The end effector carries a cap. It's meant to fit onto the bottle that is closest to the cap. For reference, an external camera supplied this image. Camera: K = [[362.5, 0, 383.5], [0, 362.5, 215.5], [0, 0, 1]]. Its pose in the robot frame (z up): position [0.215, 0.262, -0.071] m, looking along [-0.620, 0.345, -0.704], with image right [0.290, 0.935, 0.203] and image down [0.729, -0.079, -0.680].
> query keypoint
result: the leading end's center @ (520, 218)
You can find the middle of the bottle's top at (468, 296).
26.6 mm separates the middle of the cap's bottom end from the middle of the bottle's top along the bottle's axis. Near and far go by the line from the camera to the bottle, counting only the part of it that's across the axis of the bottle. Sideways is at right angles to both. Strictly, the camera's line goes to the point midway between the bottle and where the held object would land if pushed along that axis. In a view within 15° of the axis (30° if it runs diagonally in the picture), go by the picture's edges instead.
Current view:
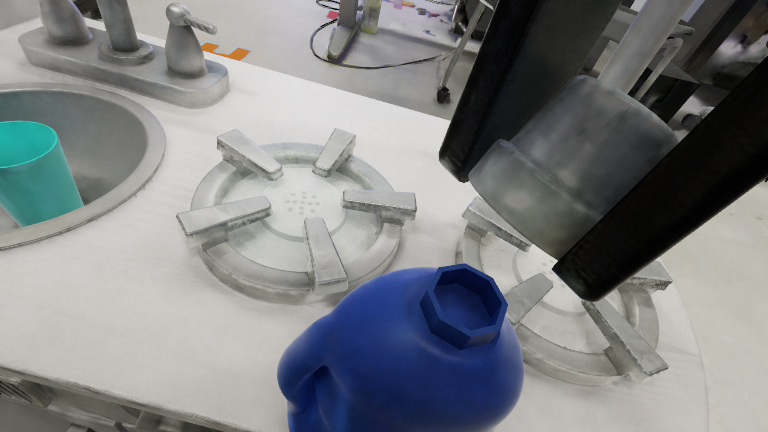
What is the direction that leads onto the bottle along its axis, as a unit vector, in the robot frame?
[0.00, 0.00, -1.00]

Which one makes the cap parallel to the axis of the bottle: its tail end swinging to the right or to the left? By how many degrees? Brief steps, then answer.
Leading end at (520, 218)
20 mm back along its center line: (607, 127)
If it were straight, that would be at (585, 124)
The difference has a component of 21.0 px to the right
At about 7.05 px/mm, that's 21.0 / 7.05 = 3.0 mm
Its tail end leans asin(3.0 / 20) = 9° that way, so its leading end points to the left
Answer: 9° left

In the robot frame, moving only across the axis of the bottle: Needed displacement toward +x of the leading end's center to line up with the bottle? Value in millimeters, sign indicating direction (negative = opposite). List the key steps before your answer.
Move to the right ≈ 0.4 mm, along [0.81, 0.59, 0.00]
Move away from the viewer ≈ 0.0 mm, along [-0.59, 0.81, 0.00]
x: 0.4 × 0.81 + 0.0 × -0.59 = 0.3 mm
Answer: +0.3

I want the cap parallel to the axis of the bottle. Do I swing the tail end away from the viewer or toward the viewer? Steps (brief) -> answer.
If it were straight, the cap would be seen about 54° from end-on
It's seen about 80° from end-on
Its tail end leans 80 - 54 = 26° away from the viewer, so its leading end points toward the viewer
Answer: Toward

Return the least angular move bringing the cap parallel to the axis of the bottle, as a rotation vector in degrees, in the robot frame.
[26, 8, 0]

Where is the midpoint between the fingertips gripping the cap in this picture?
(533, 208)

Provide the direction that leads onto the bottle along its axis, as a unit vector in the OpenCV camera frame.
[-0.20, 0.68, 0.70]

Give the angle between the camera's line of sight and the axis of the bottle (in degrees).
40

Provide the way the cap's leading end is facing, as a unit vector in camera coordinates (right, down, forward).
[-0.55, 0.74, 0.39]

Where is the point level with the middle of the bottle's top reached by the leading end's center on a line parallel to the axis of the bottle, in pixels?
(466, 295)
